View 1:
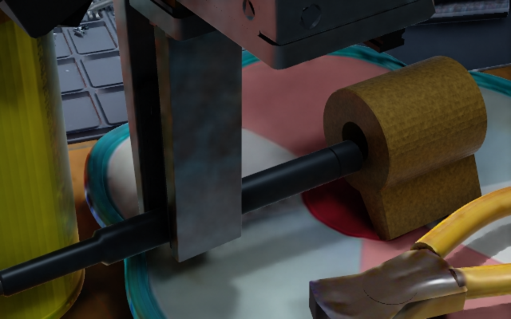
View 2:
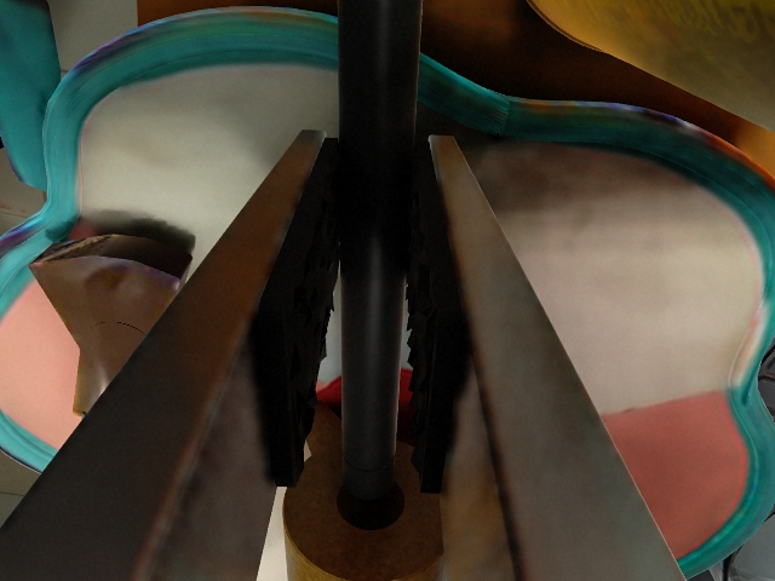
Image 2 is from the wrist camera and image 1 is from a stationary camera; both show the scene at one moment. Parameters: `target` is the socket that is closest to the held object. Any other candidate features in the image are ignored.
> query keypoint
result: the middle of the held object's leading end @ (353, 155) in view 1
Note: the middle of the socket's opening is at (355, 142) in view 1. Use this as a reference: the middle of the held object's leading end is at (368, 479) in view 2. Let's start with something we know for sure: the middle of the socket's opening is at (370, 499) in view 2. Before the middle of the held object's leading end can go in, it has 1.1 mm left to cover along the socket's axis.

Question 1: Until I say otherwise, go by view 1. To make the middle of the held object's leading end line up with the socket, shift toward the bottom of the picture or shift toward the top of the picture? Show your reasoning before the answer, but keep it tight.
Leading end at (353, 155), socket at (355, 142)
Gap along the axis ≈ 1.1 mm
Pushed straight in, it lands at (355, 154)
Its miss has a component of 11.6 px toward the bottom of the picture
Scale that way ≈ 2.86 px/mm
Offset = 11.6 / 2.86 = 4.1 mm
Final answer: Up
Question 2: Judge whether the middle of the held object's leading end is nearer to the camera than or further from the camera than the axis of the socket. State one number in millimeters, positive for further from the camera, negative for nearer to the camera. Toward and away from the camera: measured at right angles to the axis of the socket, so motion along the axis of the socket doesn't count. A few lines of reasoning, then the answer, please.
View 1: leading end at (353, 155), socket at (355, 142)
View 2: leading end at (368, 479), socket at (370, 499)
Let g be the gap along the axis, d the offset away from view 1's camera, and s the offset downward in view 1
s ≈ 4.1 mm
In view 1 it looks 2.1 mm out along the axis: 0.85 g + 0.53 d = 2.1
In view 2 it looks -0.8 mm across the axis (right is positive): 0.77 d - 0.64 s = -0.8
Solving: g = 1.0 mm, d = 2.4 mm
Final answer: 2.4
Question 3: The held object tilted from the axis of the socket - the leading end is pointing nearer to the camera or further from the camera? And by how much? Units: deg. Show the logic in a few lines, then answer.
If it were straight, the held object would be seen about 59° from end-on
It's seen about 57° from end-on
Its rear end leans 59 - 57 = 2° nearer to the camera, so its leading end points further from the camera
Final answer: Further, 2 deg
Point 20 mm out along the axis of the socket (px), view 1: (307, 160)
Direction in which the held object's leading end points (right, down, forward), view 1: [0.83, -0.29, 0.47]
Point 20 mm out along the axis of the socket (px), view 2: (373, 435)
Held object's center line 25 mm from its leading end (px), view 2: (370, 398)
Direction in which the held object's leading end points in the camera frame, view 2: [-0.04, 0.84, 0.54]
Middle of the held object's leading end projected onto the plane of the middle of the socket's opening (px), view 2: (367, 482)
